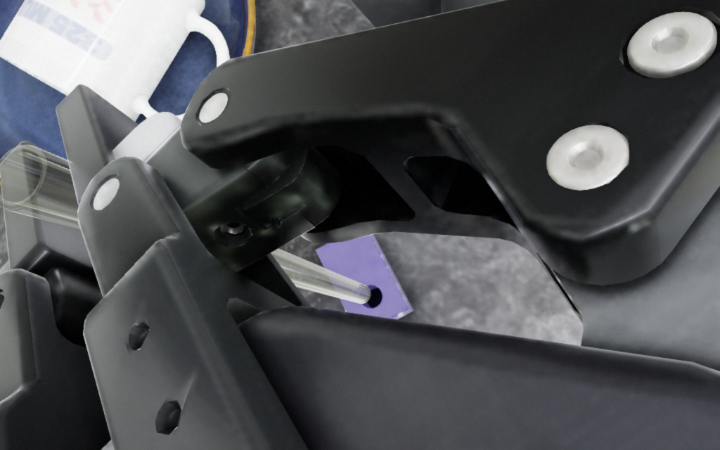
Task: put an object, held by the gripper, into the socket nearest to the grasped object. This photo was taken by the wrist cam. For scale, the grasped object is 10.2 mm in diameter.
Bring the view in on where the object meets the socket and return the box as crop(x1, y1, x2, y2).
crop(310, 250, 410, 350)
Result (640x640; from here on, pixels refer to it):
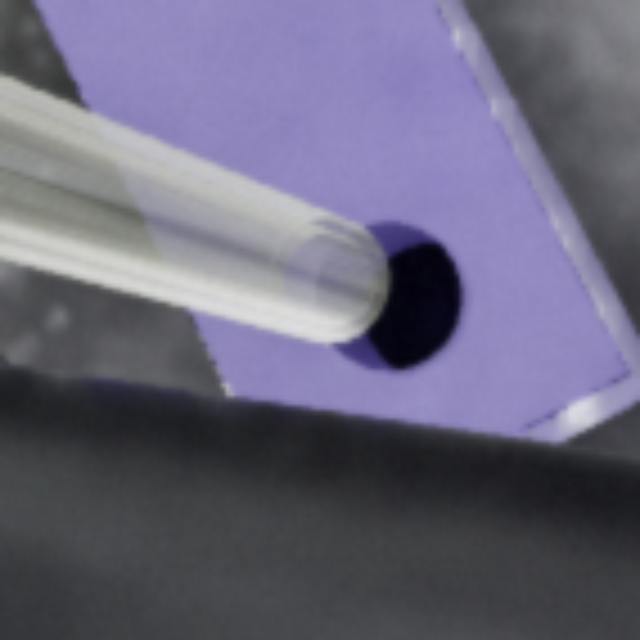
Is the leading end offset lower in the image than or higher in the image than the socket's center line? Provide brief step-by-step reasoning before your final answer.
Leading end at (329, 280), socket at (388, 296)
Gap along the axis ≈ 1.4 mm
Pushed straight in, it lands at (331, 281)
Its miss has a component of 15.8 px up in the image
Scale that way ≈ 12.33 px/mm
Offset = 15.8 / 12.33 = 1.3 mm
Answer: Higher
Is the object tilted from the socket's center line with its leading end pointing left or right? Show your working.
Leading end at (329, 280)
50 mm back along its center line: (150, 219)
If it were straight, that would be at (211, 240)
The difference has a component of 61.5 px left
At about 14.57 px/mm, that's 61.5 / 14.57 = 4.2 mm
Its tail end leans asin(4.2 / 50) = 5° that way, so its leading end points right
Answer: Right
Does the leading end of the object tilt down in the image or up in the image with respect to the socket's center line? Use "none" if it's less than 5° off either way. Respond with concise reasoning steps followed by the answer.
Leading end at (329, 280)
50 mm back along its center line: (150, 219)
If it were straight, that would be at (211, 240)
The difference has a component of 21.6 px up in the image
At about 14.92 px/mm, that's 21.6 / 14.92 = 1.4 mm
Its tail end leans asin(1.4 / 50) = 2° that way, so its leading end points down in the image
Answer: none
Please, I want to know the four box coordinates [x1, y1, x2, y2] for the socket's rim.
[316, 222, 462, 371]
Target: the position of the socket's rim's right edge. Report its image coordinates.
(462, 295)
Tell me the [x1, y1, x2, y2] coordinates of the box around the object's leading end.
[268, 217, 390, 343]
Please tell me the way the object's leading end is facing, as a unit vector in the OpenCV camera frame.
[0.24, 0.21, 0.95]
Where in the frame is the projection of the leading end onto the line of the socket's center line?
(386, 295)
